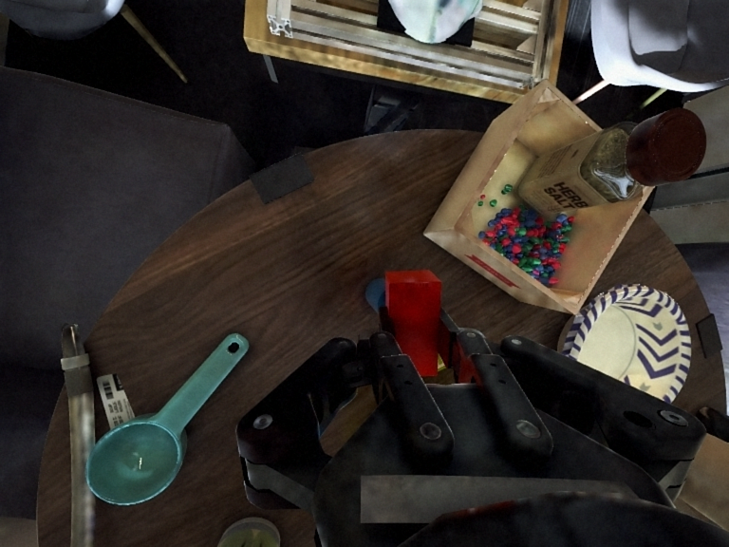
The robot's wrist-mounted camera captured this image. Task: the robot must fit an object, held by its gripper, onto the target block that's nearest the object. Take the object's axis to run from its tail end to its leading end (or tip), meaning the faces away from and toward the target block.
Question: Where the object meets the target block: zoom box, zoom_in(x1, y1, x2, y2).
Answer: zoom_in(310, 250, 450, 390)
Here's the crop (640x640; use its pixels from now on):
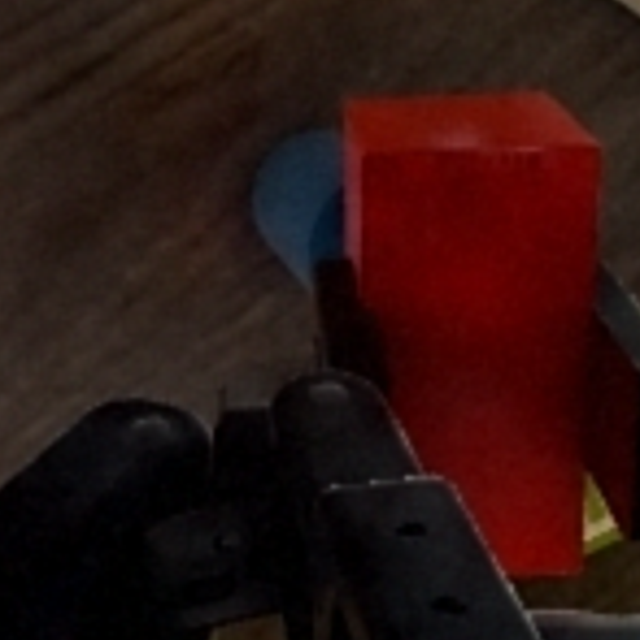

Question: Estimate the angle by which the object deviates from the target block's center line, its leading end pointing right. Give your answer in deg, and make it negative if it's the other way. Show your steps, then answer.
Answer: Leading end at (442, 285)
20 mm back along its center line: (467, 342)
If it were straight, that would be at (489, 319)
The difference has a component of 19.8 px left
At about 7.13 px/mm, that's 19.8 / 7.13 = 2.8 mm
Its tail end leans asin(2.8 / 20) = 8° that way, so its leading end points right
=> 8

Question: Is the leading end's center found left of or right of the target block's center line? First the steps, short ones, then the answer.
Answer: Leading end at (442, 285), target block at (396, 255)
Gap along the axis ≈ 13.8 mm
Pushed straight on, it lands at (416, 265)
Its miss has a component of 20.6 px right
Scale that way ≈ 5.96 px/mm
Offset = 20.6 / 5.96 = 3.5 mm
=> Right

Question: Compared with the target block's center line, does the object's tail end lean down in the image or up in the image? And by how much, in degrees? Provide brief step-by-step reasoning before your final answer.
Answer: Leading end at (442, 285)
20 mm back along its center line: (467, 342)
If it were straight, that would be at (489, 319)
The difference has a component of 22.7 px down in the image
At about 7.22 px/mm, that's 22.7 / 7.22 = 3.1 mm
Its tail end leans asin(3.1 / 20) = 9° that way, so its leading end points up in the image
=> Down, 9°

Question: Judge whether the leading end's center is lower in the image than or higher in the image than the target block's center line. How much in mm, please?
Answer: Lower, 1.7 mm

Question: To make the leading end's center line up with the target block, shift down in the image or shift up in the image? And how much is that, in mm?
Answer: Up, 1.7 mm

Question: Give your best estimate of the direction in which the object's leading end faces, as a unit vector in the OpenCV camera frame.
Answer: [-0.01, -0.24, 0.97]
